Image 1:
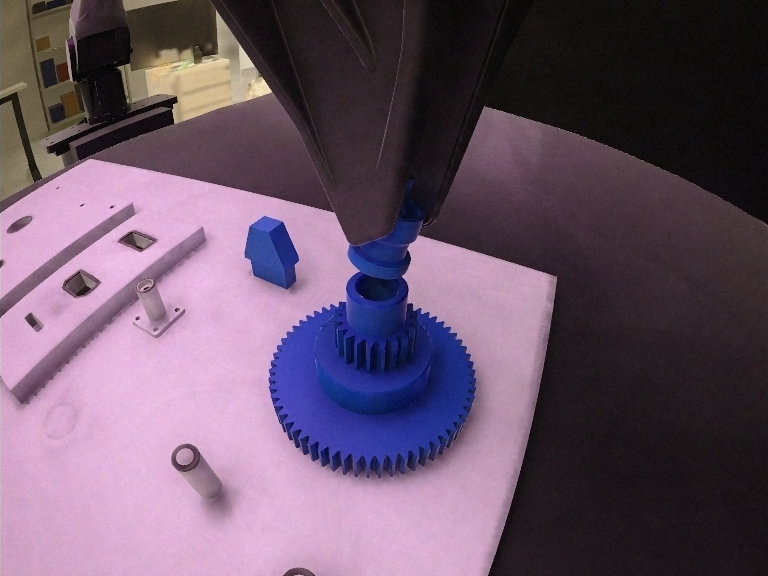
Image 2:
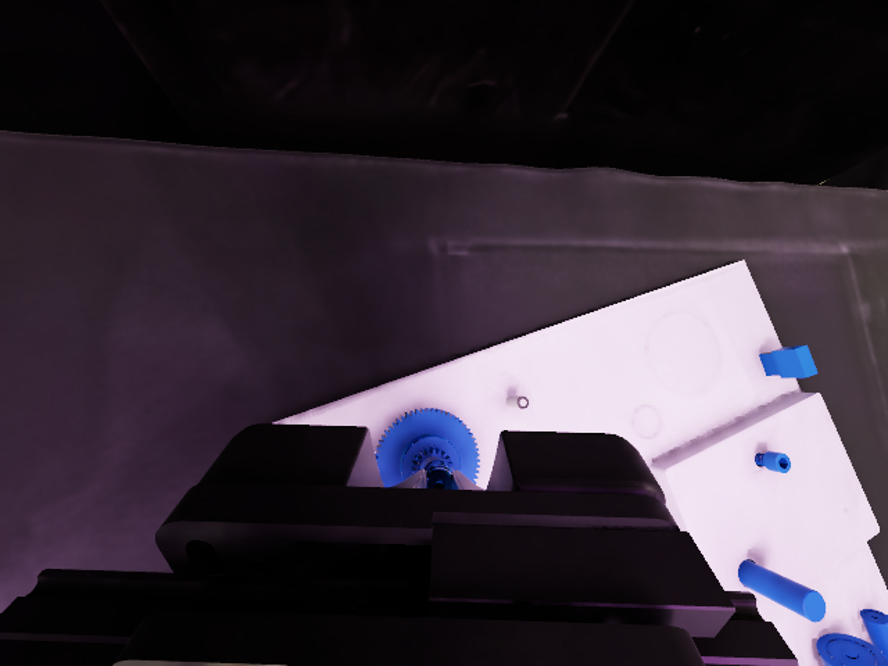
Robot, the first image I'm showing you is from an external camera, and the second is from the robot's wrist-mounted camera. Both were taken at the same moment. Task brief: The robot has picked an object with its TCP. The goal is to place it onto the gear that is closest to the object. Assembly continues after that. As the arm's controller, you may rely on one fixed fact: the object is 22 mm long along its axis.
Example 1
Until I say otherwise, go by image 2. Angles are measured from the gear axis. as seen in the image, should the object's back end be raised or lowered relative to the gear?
it should be lowered.
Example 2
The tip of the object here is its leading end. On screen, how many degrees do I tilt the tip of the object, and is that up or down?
8°, up
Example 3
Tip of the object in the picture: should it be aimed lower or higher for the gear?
higher
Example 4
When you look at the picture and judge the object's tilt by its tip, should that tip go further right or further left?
The tip should go further left.
